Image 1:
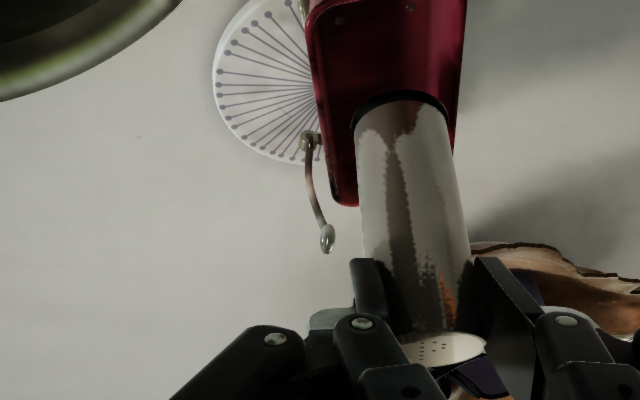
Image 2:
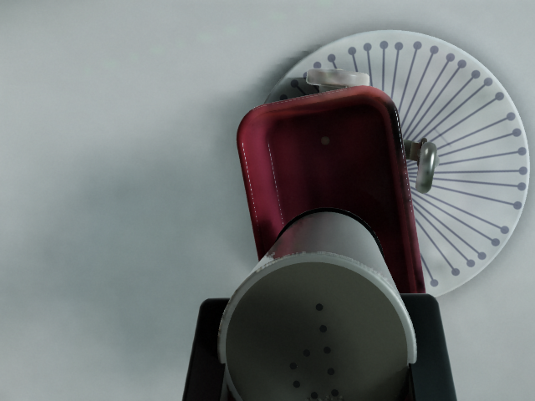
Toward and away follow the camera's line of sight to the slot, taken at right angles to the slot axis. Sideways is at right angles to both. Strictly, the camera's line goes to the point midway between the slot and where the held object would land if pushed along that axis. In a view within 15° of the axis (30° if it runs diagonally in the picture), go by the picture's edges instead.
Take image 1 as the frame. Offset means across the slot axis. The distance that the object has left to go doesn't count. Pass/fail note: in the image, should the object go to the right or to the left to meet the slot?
To the left

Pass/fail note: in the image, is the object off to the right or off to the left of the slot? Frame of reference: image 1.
Off to the right

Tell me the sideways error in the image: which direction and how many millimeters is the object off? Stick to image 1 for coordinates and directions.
Right, 2 mm

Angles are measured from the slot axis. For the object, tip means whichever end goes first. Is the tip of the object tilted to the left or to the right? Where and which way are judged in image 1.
The tip is tilted to the right.

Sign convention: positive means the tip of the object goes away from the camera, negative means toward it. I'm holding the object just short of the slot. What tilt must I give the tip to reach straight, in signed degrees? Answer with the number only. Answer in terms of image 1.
3

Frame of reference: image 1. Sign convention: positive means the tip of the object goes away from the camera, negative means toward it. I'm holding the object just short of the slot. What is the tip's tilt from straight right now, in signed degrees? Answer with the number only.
-3
